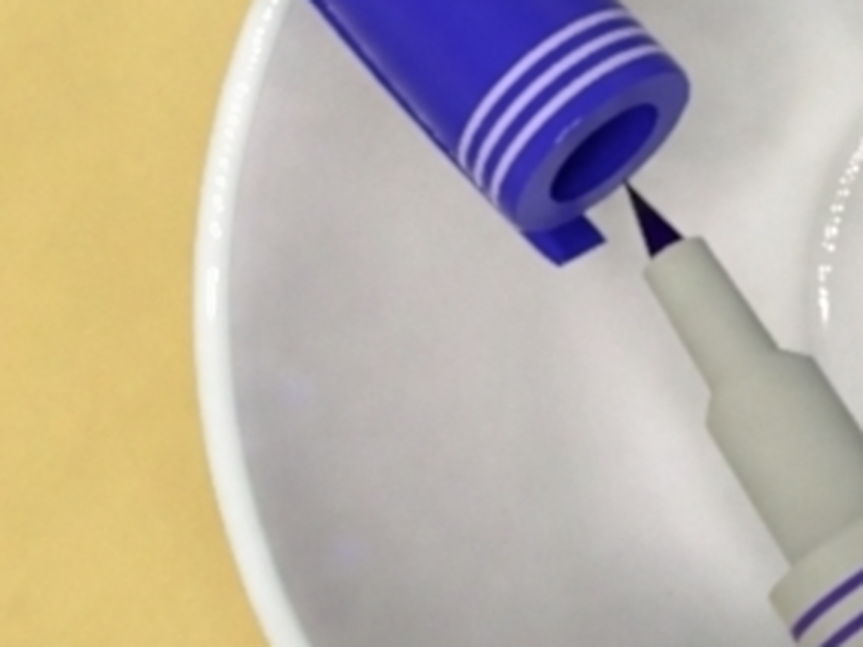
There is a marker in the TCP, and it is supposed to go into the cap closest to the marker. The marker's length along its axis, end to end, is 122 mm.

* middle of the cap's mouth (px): [604, 153]
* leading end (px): [620, 175]
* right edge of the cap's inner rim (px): [656, 106]
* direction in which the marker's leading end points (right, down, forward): [-0.54, -0.81, 0.22]
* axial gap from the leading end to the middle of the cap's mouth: 1.8 mm
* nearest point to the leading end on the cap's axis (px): [618, 169]
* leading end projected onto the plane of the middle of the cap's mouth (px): [606, 159]
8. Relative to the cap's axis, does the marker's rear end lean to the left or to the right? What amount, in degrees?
left, 9 degrees
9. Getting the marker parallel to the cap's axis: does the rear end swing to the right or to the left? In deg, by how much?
right, 9 degrees
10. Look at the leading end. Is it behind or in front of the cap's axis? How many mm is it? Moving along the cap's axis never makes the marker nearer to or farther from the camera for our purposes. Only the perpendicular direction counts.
behind, 1.5 mm
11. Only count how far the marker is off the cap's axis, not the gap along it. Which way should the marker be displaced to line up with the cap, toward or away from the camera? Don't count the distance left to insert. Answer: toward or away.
toward
